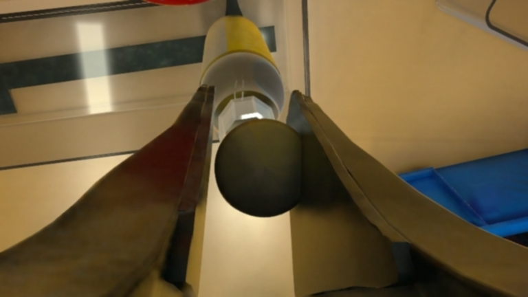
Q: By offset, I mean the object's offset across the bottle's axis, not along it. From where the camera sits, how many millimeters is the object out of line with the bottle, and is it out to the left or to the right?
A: 1 mm, to the right
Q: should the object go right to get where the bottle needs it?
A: no
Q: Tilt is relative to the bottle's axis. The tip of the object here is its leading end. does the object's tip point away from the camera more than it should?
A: yes
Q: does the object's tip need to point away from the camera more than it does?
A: no
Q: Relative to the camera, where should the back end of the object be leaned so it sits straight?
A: Away from the camera
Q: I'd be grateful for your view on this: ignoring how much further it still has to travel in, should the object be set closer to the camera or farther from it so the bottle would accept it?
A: closer
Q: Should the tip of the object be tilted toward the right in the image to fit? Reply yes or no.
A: yes
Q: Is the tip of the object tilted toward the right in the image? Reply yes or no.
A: no
